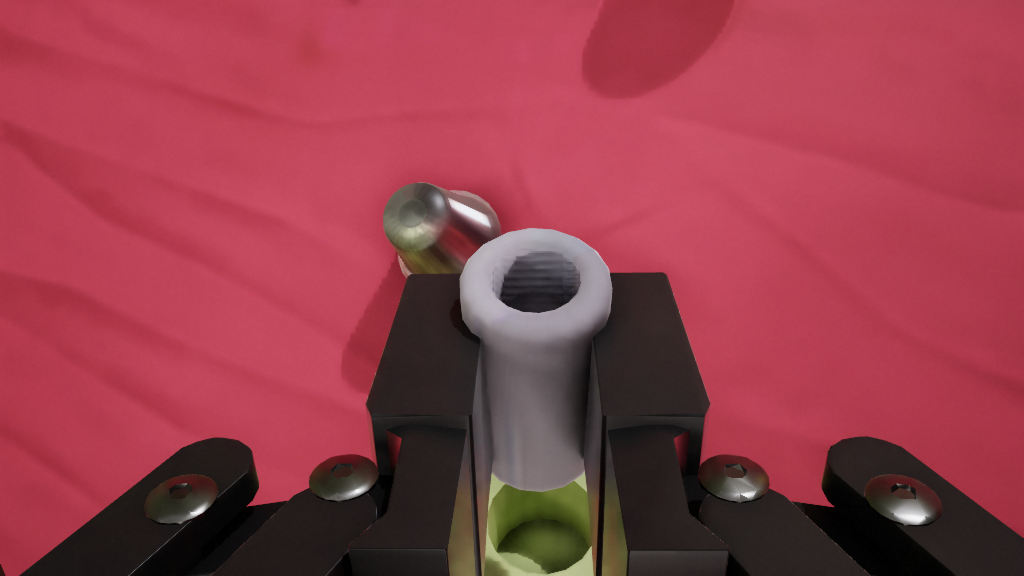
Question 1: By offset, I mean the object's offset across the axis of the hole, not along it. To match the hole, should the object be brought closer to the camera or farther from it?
Farther
